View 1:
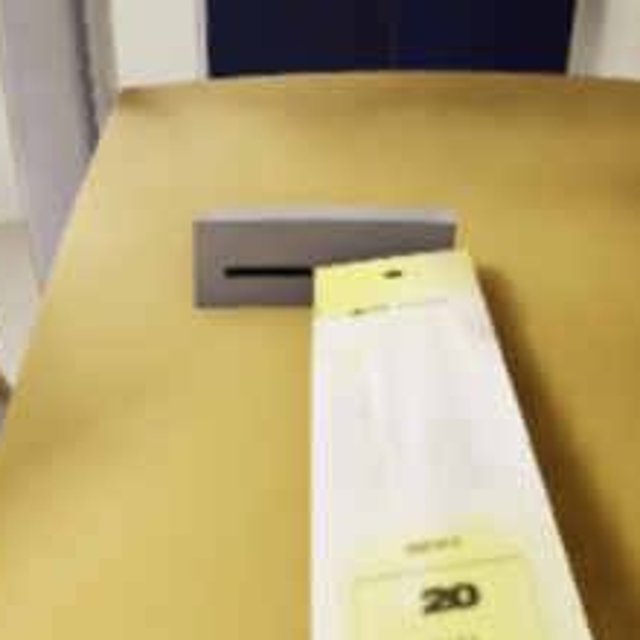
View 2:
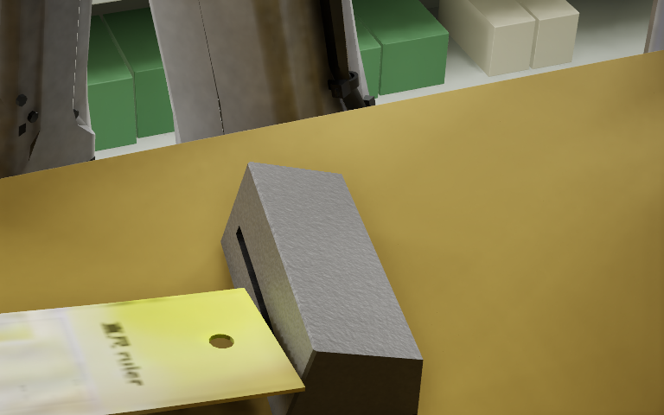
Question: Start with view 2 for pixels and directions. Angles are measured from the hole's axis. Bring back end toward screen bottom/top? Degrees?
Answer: Toward screen top, 10°
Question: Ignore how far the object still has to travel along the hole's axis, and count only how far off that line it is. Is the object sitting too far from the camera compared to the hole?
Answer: No
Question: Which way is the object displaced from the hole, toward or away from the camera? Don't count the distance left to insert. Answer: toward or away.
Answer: toward
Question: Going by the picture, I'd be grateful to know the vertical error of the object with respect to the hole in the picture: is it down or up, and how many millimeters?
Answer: Down, 11 mm
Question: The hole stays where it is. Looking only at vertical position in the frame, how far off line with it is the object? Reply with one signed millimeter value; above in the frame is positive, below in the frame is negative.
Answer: -11 mm
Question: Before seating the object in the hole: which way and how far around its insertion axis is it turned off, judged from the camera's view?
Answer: counterclockwise 9°
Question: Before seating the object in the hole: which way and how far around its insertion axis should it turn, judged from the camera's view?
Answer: clockwise 9°
